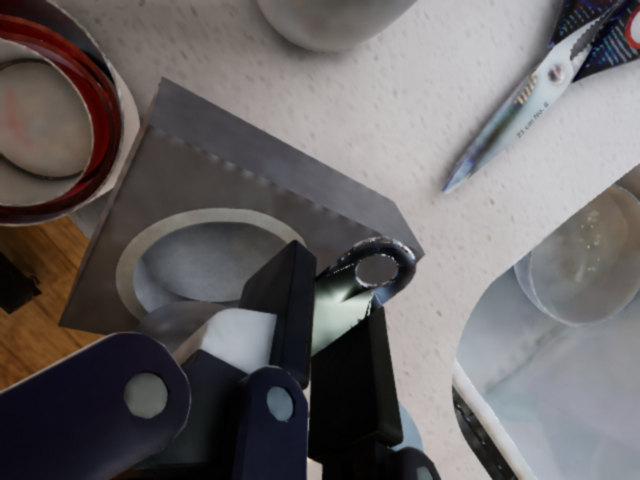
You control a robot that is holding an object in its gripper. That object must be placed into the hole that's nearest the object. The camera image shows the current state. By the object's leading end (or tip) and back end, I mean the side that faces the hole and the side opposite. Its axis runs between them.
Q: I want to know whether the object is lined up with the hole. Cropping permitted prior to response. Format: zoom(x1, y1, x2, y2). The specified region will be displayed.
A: zoom(20, 120, 380, 480)
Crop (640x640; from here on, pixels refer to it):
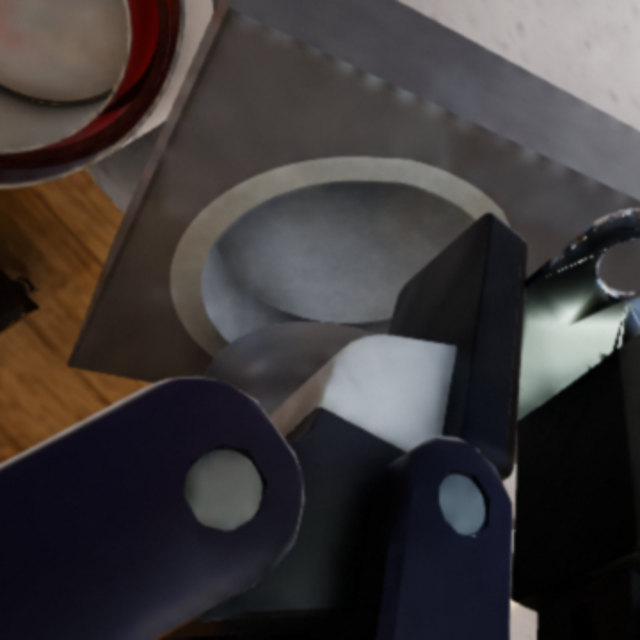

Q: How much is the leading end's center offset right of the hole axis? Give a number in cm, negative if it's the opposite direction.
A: -0.48

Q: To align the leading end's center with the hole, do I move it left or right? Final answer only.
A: Right

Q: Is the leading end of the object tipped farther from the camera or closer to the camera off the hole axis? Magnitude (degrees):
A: Farther, 3 degrees

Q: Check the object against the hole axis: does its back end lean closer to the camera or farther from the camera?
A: Closer

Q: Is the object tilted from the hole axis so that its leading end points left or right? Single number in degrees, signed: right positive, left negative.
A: 14

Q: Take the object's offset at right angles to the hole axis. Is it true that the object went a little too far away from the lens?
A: Yes

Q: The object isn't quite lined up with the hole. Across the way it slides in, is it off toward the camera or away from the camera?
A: away

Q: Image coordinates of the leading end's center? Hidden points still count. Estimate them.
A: x=334, y=406

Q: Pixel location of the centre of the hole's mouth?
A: x=358, y=292

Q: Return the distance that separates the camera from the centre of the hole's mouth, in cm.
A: 13.9 cm

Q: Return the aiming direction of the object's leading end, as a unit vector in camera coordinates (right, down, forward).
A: [0.02, -0.59, 0.81]

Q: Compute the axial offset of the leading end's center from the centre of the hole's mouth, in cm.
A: 0.79 cm

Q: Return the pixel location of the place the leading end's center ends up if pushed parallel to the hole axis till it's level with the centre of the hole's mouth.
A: x=334, y=375
